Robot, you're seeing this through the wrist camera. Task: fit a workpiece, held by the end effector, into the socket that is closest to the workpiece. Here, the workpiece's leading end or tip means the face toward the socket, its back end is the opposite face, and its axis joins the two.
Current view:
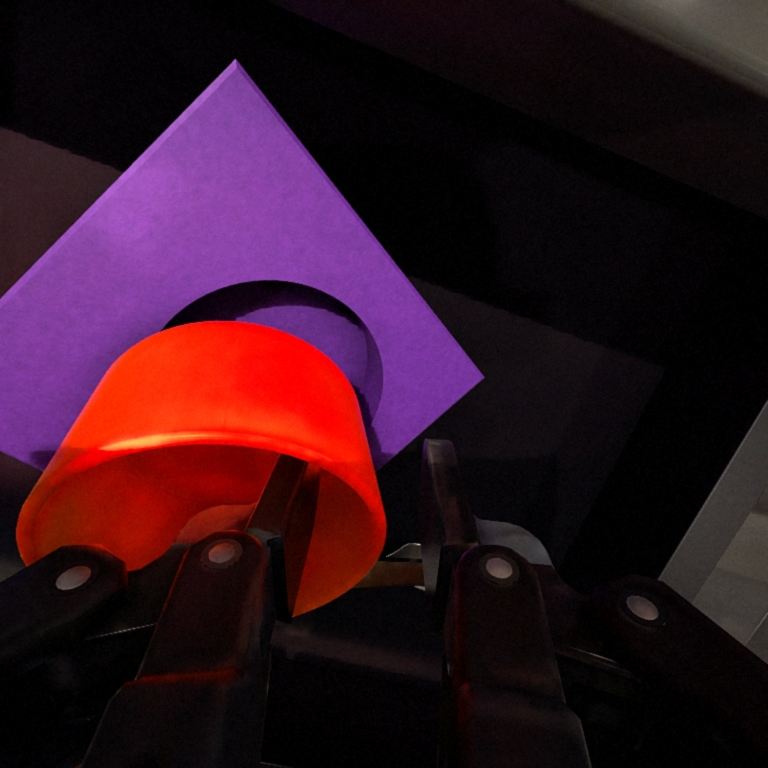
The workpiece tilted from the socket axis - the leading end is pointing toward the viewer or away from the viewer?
toward

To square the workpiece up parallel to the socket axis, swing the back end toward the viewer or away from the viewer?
toward

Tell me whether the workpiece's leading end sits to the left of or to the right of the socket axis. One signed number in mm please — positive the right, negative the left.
-8.9

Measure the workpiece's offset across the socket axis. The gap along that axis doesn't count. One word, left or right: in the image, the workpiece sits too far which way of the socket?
left

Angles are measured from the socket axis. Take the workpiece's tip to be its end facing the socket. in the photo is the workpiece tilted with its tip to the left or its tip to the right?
right

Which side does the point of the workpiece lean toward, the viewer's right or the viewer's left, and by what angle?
The viewer's right, 9°

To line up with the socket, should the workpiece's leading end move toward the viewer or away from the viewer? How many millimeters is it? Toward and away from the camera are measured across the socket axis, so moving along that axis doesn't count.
0.2 mm toward
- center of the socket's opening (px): (272, 396)
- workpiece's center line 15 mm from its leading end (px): (231, 471)
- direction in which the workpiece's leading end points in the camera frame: [-0.15, -0.63, 0.76]
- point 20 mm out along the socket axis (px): (282, 440)
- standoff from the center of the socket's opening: 8.9 mm
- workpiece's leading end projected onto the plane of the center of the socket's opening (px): (236, 402)
